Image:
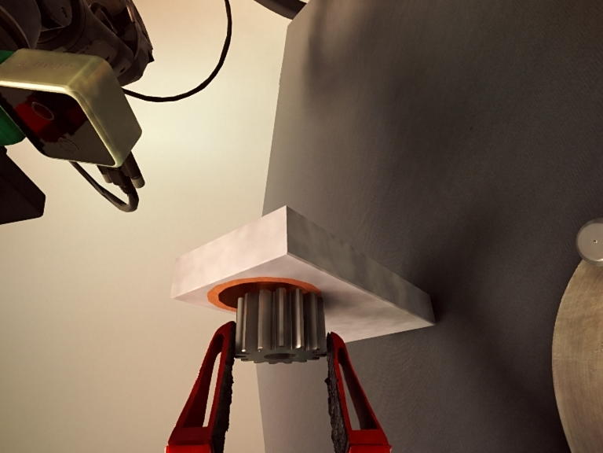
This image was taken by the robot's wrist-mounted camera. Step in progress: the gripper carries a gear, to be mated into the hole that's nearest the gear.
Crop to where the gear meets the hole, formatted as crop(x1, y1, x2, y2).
crop(140, 220, 360, 440)
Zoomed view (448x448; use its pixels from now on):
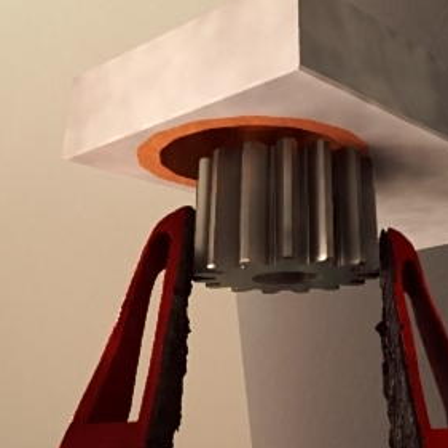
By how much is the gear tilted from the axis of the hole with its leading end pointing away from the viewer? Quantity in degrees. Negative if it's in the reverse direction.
0.0
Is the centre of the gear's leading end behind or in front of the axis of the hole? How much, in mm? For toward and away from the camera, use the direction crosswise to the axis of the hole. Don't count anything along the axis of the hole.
5.9 mm behind
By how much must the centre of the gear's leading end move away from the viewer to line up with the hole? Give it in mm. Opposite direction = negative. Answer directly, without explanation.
-5.9
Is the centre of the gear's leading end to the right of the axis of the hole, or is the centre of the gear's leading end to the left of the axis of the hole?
right
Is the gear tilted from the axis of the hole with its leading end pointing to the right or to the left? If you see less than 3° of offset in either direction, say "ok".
ok
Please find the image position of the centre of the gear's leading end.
x=286, y=167
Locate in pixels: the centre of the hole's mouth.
x=254, y=159
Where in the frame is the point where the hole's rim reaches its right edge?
x=348, y=157
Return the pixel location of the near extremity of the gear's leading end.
x=288, y=136
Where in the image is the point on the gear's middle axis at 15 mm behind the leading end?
x=286, y=231
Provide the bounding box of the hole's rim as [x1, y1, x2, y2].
[159, 125, 347, 186]
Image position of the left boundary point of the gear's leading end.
x=197, y=168
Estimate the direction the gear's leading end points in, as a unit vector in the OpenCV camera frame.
[-0.03, -0.87, 0.50]
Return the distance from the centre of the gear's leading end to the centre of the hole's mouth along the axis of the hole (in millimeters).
0.2
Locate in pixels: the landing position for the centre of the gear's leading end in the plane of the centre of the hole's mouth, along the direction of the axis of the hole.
x=286, y=166
